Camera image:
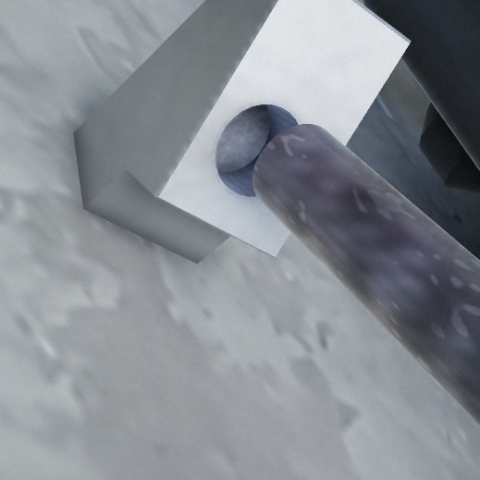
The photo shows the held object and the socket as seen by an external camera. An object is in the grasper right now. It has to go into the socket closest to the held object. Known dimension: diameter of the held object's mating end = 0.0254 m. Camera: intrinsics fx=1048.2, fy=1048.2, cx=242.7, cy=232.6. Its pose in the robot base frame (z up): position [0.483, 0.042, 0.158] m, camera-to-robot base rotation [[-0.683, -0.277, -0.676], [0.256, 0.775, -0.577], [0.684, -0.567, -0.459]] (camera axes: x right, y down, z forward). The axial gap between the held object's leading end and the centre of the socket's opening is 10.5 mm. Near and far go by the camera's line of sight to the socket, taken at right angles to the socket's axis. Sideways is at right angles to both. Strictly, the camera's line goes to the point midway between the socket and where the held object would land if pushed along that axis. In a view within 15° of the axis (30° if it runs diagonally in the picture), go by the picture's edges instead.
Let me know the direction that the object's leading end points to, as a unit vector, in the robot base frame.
[-0.03, -0.93, -0.36]
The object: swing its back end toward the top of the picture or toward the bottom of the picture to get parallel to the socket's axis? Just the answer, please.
up
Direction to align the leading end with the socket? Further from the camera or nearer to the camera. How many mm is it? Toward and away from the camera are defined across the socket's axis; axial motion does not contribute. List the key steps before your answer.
Leading end at x=293, y=166, socket at x=259, y=151
Gap along the axis ≈ 10.5 mm
Pushed straight in, it lands at x=275, y=153
Its miss has a component of 13.9 px further from the camera
Scale that way ≈ 3.1 px/mm
Offset = 13.9 / 3.1 = 4.5 mm
Answer: nearer, 4.5 mm
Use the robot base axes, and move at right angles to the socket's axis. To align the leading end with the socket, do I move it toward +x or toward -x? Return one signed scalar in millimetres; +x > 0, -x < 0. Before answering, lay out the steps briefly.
Move toward the bottom of the picture ≈ 1.9 mm, along [0.11, 0.44, -0.89]
Move further from the camera ≈ -4.5 mm, along [-0.98, 0.19, -0.03]
x: 1.9 × 0.11 + -4.5 × -0.98 = 4.6 mm
Answer: 4.6
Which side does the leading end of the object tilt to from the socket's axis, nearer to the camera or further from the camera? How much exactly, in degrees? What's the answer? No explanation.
nearer, 8°
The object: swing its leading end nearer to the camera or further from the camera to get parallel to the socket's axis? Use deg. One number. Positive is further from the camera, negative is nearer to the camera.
8
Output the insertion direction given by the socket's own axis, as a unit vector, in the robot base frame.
[-0.15, -0.88, -0.45]
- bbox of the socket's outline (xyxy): [215, 104, 302, 196]
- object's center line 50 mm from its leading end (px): x=402, y=268
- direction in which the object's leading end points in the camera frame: [-0.46, -0.52, 0.72]
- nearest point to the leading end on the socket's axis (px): x=277, y=164
